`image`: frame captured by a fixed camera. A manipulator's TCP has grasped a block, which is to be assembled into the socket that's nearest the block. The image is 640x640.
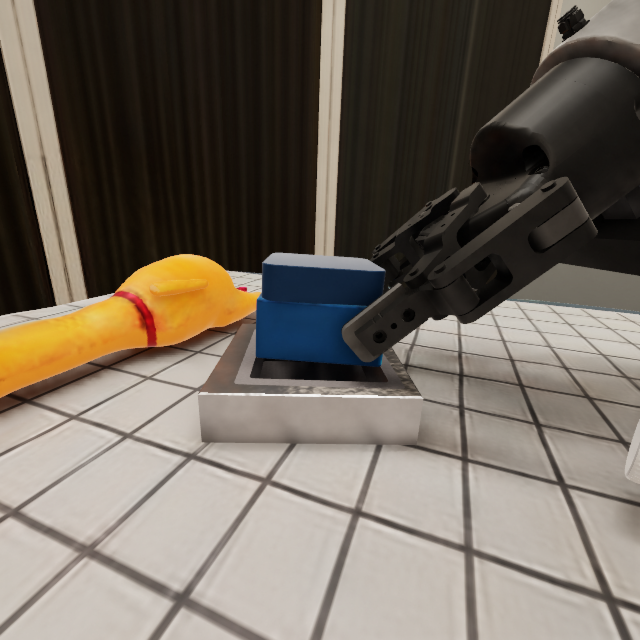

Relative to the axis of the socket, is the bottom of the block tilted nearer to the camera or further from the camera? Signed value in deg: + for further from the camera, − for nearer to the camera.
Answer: -1

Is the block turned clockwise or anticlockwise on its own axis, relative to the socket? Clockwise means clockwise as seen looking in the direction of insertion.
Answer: Clockwise

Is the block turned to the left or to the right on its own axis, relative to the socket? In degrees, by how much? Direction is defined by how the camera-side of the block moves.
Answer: Left, 2 deg

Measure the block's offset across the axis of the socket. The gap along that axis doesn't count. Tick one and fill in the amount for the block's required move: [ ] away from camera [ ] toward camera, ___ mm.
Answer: Toward camera, 6.7 mm

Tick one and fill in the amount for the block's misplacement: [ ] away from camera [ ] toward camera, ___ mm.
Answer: Away from camera, 6.7 mm

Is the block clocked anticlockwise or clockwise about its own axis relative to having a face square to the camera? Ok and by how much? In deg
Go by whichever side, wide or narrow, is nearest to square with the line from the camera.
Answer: Anticlockwise, 1 deg

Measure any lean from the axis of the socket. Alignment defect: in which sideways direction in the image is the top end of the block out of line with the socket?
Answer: Right

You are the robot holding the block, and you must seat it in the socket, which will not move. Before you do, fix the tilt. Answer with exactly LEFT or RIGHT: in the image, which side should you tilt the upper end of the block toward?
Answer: LEFT

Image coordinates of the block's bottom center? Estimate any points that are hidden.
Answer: (317, 341)

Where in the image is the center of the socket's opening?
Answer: (316, 353)

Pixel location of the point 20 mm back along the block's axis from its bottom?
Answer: (319, 310)

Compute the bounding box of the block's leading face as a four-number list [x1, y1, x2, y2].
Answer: [250, 322, 381, 367]

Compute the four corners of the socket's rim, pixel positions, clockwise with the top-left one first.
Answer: (263, 332), (366, 334), (388, 382), (244, 379)

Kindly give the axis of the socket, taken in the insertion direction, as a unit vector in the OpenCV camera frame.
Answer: [-0.04, 0.95, 0.30]

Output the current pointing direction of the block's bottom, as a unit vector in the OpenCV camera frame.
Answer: [-0.07, 0.96, 0.28]

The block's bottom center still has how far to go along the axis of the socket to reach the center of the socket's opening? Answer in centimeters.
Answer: 0.47 cm

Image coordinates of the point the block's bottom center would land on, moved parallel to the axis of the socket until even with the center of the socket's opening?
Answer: (316, 348)

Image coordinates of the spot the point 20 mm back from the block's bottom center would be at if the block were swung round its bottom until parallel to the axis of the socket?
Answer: (318, 310)
